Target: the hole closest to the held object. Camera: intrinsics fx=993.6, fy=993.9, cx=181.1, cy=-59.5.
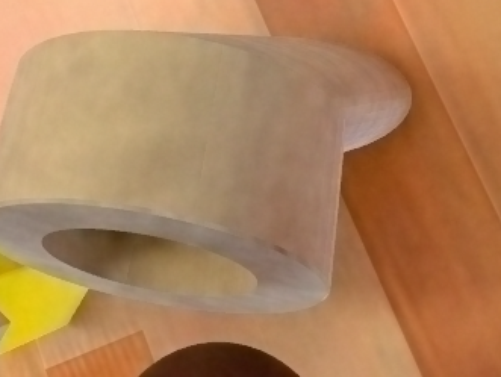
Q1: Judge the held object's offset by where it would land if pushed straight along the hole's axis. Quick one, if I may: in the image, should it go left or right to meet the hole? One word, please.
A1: left
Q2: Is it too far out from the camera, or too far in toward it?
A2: Too far in toward the camera, 6 mm.
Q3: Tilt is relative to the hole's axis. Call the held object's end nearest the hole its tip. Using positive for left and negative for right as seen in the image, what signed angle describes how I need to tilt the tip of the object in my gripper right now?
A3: -5°
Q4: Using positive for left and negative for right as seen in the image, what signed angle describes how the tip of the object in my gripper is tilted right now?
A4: 5°
